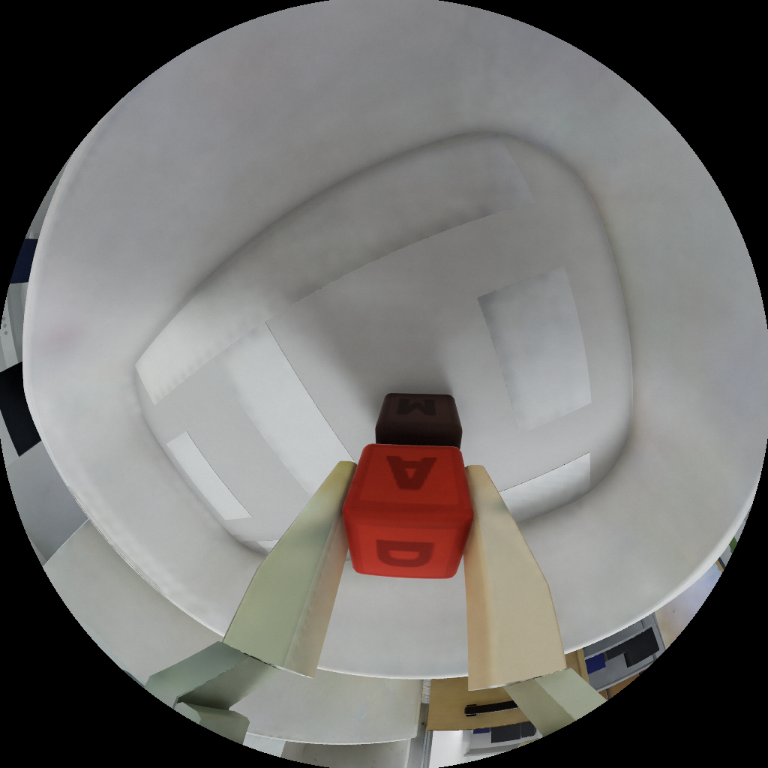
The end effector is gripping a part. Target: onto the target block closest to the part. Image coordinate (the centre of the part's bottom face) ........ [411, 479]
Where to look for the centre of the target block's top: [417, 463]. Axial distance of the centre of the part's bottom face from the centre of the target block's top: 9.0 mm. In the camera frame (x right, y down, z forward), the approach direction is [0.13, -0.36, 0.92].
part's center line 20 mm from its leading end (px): [408, 518]
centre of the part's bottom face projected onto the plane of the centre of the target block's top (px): [412, 464]
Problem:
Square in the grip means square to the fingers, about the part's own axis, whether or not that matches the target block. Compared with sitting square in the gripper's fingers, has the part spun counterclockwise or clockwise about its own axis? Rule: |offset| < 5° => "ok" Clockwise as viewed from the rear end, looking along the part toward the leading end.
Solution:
ok
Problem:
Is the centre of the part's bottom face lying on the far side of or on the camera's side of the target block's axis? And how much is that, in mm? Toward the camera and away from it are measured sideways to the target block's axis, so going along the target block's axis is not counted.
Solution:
0.6 mm to the far side
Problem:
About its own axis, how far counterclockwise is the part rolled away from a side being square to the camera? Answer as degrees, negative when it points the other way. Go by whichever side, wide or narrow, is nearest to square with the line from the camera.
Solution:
1
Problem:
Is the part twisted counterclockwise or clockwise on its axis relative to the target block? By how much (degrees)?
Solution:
0°
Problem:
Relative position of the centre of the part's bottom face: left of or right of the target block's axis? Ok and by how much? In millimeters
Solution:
2.1 mm left
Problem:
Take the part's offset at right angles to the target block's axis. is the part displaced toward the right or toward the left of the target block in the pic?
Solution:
toward the left
